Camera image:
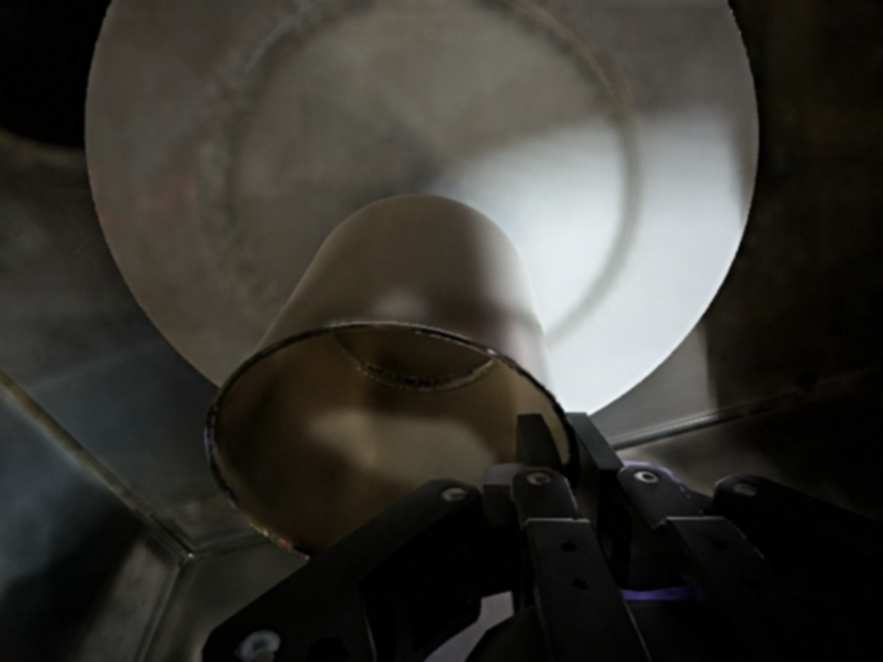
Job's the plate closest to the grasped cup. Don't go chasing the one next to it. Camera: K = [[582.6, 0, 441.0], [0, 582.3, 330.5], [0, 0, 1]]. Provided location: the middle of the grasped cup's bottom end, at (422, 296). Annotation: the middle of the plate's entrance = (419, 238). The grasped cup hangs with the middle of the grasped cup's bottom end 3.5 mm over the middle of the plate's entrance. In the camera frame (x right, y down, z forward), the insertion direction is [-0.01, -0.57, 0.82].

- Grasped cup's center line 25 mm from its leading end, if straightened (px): (421, 335)
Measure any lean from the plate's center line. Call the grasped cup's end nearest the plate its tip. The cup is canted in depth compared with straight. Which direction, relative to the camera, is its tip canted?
Toward the camera
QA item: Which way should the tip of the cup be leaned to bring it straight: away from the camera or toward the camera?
The tip should be leaned 2° away from the camera.
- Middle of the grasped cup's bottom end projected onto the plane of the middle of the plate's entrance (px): (422, 291)
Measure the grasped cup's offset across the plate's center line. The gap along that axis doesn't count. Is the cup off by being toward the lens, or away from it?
Away from the lens, 21.3 mm.
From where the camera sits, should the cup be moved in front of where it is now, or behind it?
in front
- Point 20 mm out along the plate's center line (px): (417, 266)
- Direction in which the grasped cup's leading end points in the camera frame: [0.00, -0.60, 0.80]
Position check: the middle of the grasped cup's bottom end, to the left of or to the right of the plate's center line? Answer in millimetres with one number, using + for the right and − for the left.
2.0
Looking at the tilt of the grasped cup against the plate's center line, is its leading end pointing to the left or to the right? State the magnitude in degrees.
Right, 1 deg
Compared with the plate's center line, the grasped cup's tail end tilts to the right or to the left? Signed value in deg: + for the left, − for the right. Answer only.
1
